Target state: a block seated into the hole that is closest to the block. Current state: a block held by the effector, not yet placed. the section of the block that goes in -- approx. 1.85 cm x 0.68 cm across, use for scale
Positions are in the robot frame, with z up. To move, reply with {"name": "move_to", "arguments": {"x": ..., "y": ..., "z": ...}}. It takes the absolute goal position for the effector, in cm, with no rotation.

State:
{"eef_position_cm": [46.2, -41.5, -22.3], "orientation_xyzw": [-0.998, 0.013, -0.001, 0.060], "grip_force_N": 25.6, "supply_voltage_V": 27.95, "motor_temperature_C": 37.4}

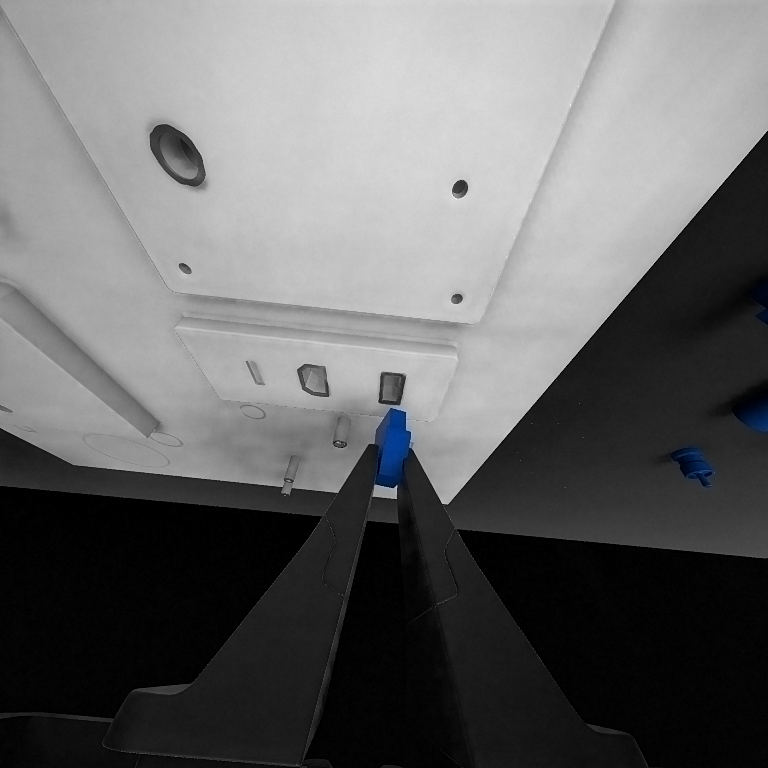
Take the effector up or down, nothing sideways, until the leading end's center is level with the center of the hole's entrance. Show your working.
Now at [46.2, -41.5, -22.3]
Move by [0.0, 0.0, -1.8]
x: 46.2 + 0.0 = 46.2
y: -41.5 + 0.0 = -41.5
z: -22.3 - 1.8 = -24.1
Answer: {"name": "move_to", "arguments": {"x": 46.2, "y": -41.5, "z": -24.1}}
